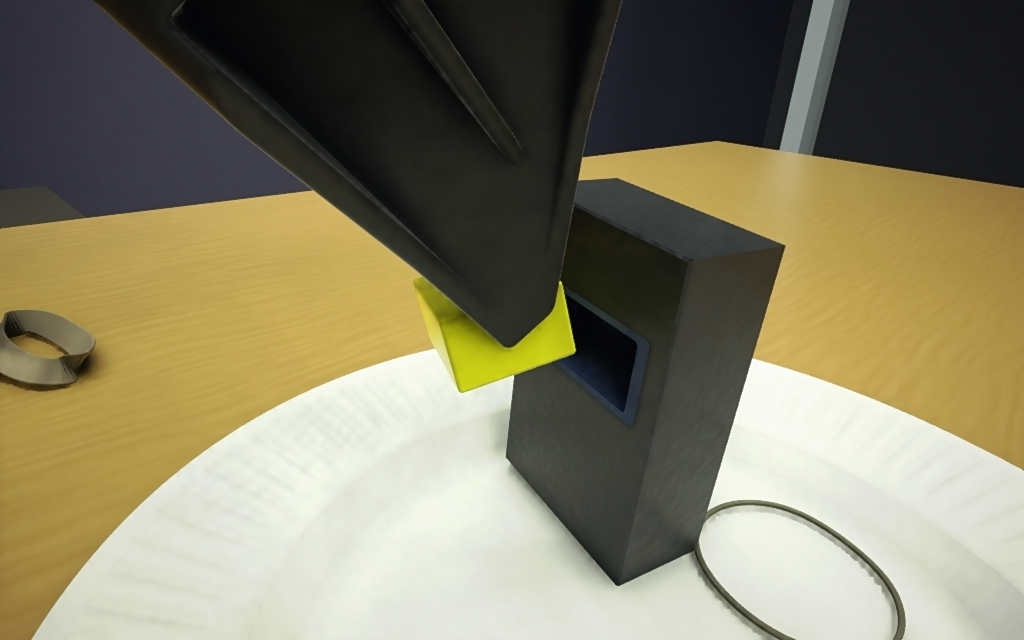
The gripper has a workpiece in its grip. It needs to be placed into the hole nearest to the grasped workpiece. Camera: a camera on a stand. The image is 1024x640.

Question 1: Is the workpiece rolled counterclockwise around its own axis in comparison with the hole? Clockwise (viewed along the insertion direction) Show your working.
Across its leading end, its midline runs from [535, 262] to [550, 329]
Matched to the hole, that would run from [538, 264] to [547, 326]
So it's rolled about 10° counterclockwise
=> Yes
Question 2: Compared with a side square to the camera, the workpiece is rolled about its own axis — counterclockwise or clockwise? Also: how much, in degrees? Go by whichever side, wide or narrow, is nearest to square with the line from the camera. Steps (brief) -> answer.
Across its leading end, its midline runs from [535, 262] to [550, 329]
Square to the camera, that would run from [531, 261] to [554, 331]
So it's rolled about 22° clockwise
=> Clockwise, 22°
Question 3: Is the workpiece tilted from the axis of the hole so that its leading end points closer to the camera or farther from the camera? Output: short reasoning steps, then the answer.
If it were straight, the workpiece would be seen about 57° from end-on
It's seen about 75° from end-on
Its rear end leans 75 - 57 = 18° farther from the camera, so its leading end points closer to the camera
=> Closer
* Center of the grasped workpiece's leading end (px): [543, 296]
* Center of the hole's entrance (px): [584, 344]
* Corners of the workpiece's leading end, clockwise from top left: [513, 247], [562, 280], [577, 354], [527, 309]
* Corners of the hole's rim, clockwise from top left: [549, 282], [638, 343], [623, 413], [541, 345]
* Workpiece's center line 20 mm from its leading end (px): [456, 325]
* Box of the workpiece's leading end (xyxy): [513, 247, 577, 354]
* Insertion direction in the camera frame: [0.86, -0.16, 0.49]
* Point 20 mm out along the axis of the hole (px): [507, 361]
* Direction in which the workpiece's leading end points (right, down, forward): [0.93, -0.31, 0.20]
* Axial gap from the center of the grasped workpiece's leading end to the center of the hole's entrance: 8.0 mm
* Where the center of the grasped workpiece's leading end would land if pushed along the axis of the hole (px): [573, 291]
